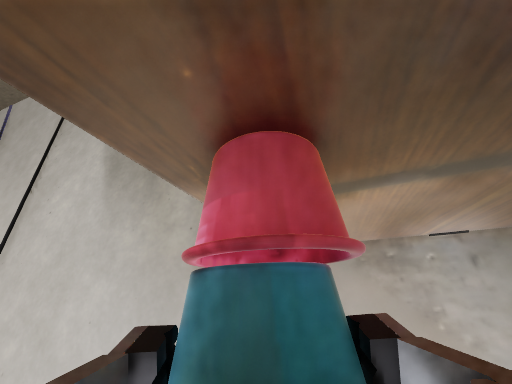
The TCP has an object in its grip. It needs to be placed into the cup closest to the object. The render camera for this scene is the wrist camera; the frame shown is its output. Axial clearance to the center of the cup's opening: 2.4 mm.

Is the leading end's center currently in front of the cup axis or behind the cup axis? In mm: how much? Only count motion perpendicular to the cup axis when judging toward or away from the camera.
Hard to tell from this view: somewhere between 6.0 mm in front and 10.0 mm behind. I'd look again from closer, or from another side.
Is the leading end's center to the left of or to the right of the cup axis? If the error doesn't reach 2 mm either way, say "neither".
left
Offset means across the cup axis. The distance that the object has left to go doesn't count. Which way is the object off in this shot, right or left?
It's off to the left.
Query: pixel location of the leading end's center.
[260, 269]
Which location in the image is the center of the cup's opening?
[271, 261]
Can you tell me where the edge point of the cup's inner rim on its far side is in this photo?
[270, 267]
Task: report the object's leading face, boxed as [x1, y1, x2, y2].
[190, 261, 329, 273]
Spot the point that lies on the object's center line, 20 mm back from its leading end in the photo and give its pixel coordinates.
[263, 324]
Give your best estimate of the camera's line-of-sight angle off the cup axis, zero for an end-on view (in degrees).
84
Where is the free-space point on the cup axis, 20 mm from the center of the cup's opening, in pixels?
[275, 318]
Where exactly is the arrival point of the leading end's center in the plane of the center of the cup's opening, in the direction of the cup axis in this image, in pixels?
[260, 263]
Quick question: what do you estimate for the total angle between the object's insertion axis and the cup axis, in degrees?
0
